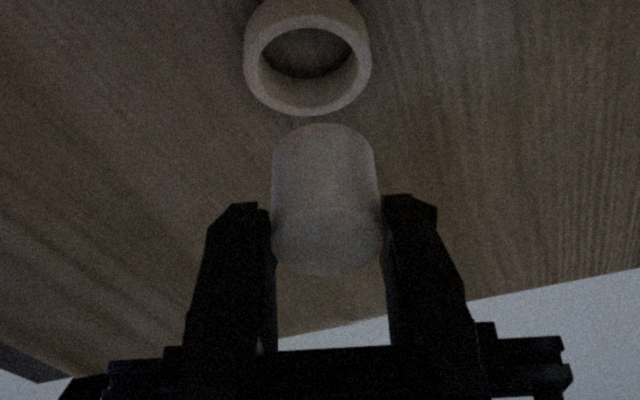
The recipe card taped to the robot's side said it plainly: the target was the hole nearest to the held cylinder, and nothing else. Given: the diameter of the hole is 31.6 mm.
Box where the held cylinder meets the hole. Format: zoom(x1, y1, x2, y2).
zoom(110, 0, 490, 380)
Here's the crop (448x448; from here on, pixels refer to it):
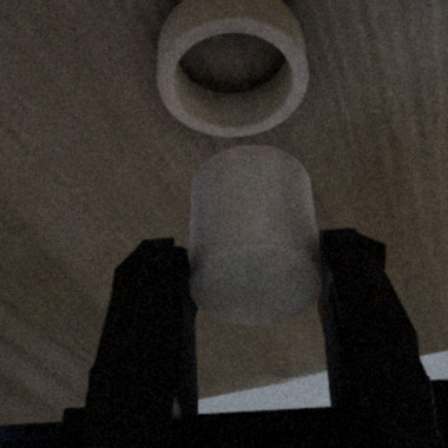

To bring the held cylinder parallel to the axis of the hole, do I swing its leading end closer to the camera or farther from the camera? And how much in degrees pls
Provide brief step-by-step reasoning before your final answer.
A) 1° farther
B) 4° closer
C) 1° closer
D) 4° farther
If it were straight, the held cylinder would be seen about 49° from end-on
It's seen about 45° from end-on
Its back end leans 49 - 45 = 4° closer to the camera, so its leading end points farther from the camera
=> B

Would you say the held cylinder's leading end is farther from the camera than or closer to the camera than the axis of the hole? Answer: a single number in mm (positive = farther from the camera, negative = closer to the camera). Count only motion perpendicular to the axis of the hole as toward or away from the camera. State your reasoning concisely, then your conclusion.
Leading end at (250, 189), hole at (233, 83)
Gap along the axis ≈ 35.2 mm
Pushed straight in, it lands at (244, 92)
Its miss has a component of 9.2 px farther from the camera
Scale that way ≈ 2.86 px/mm
Offset = 9.2 / 2.86 = 3.2 mm
=> 3.2

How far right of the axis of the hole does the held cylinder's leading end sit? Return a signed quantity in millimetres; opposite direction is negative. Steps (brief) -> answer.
Leading end at (250, 189), hole at (233, 83)
Gap along the axis ≈ 35.2 mm
Pushed straight in, it lands at (244, 92)
Its miss has a component of 10.8 px right
Scale that way ≈ 3.68 px/mm
Offset = 10.8 / 3.68 = 2.9 mm
=> 2.9
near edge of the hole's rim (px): (229, 33)
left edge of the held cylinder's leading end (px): (191, 192)
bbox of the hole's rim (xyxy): [173, 34, 291, 126]
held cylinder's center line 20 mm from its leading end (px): (254, 252)
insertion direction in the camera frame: [-0.05, -0.80, 0.60]
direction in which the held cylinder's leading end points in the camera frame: [-0.04, -0.75, 0.66]
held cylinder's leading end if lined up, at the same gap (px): (238, 181)
